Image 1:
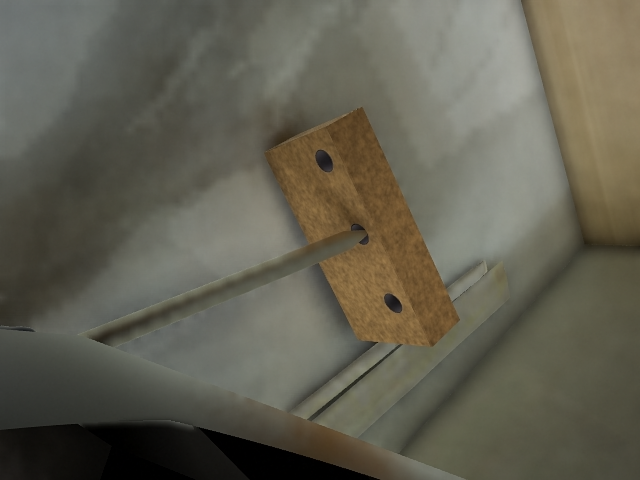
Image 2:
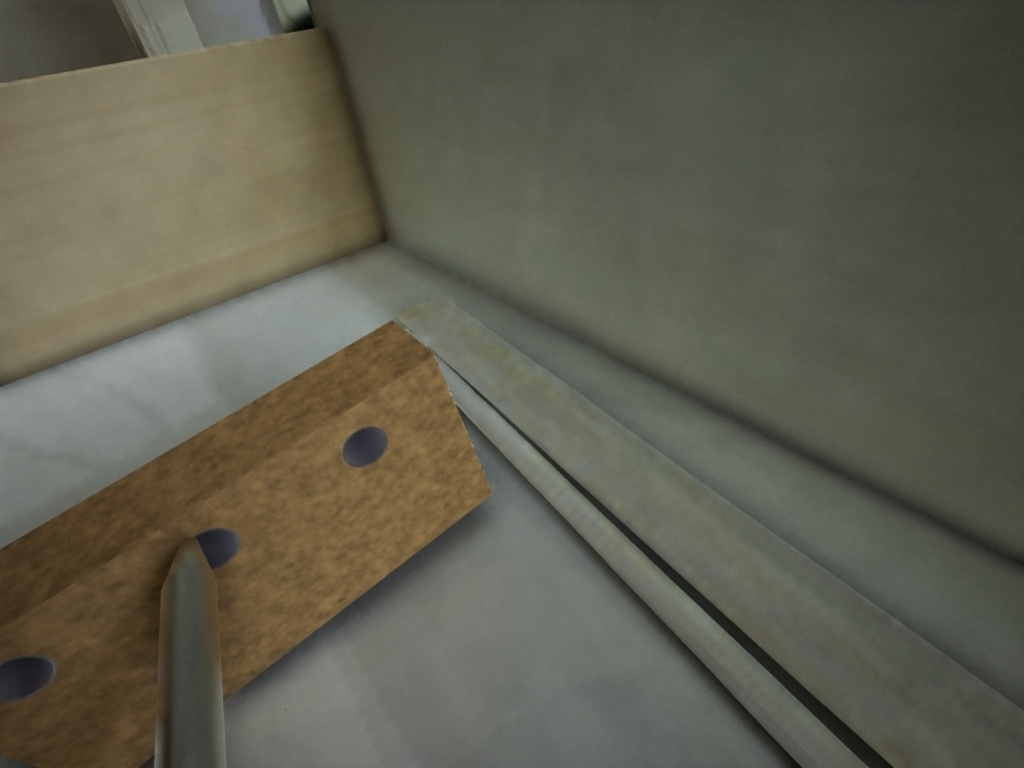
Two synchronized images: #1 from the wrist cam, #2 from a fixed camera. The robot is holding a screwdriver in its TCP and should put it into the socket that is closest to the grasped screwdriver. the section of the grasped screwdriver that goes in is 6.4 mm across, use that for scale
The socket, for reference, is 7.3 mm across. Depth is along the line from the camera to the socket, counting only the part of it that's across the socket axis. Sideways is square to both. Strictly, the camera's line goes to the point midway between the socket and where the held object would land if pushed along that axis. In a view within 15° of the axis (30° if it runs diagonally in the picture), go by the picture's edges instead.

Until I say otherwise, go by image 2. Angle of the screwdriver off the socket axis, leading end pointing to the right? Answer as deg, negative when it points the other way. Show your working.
Leading end at [189, 542]
20 mm back along its center line: [190, 671]
If it were straight, that would be at [217, 648]
The difference has a component of 32.8 px to the left
At about 10.44 px/mm, that's 32.8 / 10.44 = 3.1 mm
Its tail end leans asin(3.1 / 20) = 9° that way, so its leading end points to the right
So: 9

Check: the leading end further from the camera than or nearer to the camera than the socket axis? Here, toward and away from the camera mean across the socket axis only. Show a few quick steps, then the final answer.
Image 2: leading end at [189, 542], socket at [211, 550]
Image 1: leading end at [365, 232], socket at [359, 234]
Let g be the gap along the axis, d the offset away from image 2's camera, and s the offset to the right in image 2
s ≈ -2.4 mm
In image 2 it looks -2.2 mm out along the axis: 0.67 g + 0.74 d + 0.01 s = -2.2
In image 1 it looks 0.7 mm across the axis (down is positive): -0.63 d + 0.78 s = 0.7
Solving: g = 1.3 mm, d = -4.1 mm
So: Nearer

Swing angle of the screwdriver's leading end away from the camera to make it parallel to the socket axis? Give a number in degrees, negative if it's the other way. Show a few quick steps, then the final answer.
Leading end at [189, 542]
20 mm back along its center line: [190, 671]
If it were straight, that would be at [217, 648]
The difference has a component of 12.6 px further from the camera
At about 5.54 px/mm, that's 12.6 / 5.54 = 2.3 mm
Its tail end leans asin(2.3 / 20) = 7° that way, so its leading end points nearer to the camera
So: 7

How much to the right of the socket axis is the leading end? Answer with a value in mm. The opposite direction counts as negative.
-2.4
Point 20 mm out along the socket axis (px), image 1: [318, 264]
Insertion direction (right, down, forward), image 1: [0.70, -0.48, 0.53]
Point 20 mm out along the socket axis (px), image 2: [242, 651]
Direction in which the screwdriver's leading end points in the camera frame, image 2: [-0.44, -0.55, 0.71]
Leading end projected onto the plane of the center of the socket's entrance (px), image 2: [187, 536]
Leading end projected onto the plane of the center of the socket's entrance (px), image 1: [367, 231]
